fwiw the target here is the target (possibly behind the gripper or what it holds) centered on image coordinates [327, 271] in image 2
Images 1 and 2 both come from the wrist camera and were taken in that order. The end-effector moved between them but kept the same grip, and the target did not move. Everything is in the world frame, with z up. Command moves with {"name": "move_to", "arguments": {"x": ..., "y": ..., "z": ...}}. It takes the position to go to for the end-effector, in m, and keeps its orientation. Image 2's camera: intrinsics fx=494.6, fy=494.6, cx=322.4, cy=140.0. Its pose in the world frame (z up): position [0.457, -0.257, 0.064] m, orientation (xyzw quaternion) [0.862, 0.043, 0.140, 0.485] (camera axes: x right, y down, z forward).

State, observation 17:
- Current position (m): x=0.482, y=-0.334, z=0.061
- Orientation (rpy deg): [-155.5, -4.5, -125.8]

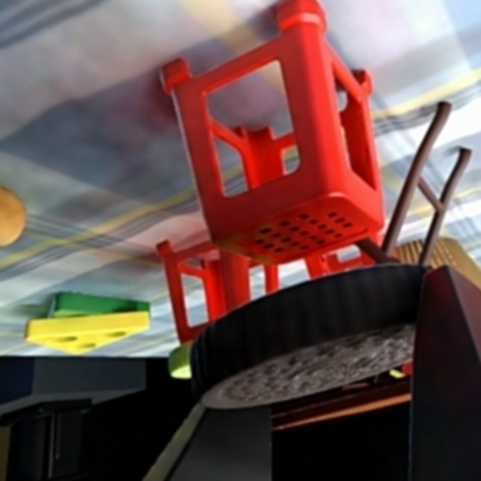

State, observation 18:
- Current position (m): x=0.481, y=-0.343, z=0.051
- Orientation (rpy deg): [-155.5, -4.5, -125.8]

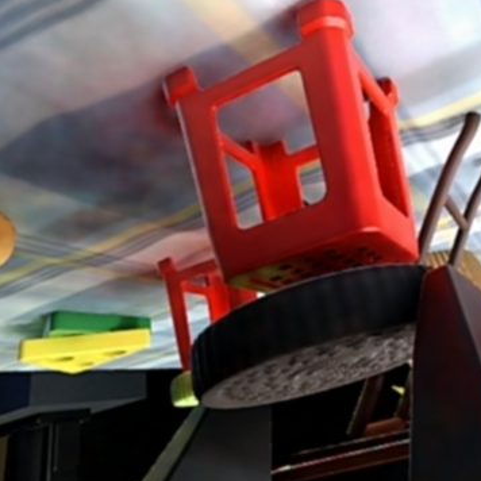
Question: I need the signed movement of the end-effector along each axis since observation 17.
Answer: x=-0.001, y=-0.009, z=-0.010

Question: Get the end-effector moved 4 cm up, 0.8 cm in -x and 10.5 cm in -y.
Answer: {"name": "move_to", "arguments": {"x": 0.473, "y": -0.448, "z": 0.091}}

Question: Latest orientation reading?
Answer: [-155.5, -4.5, -125.8]
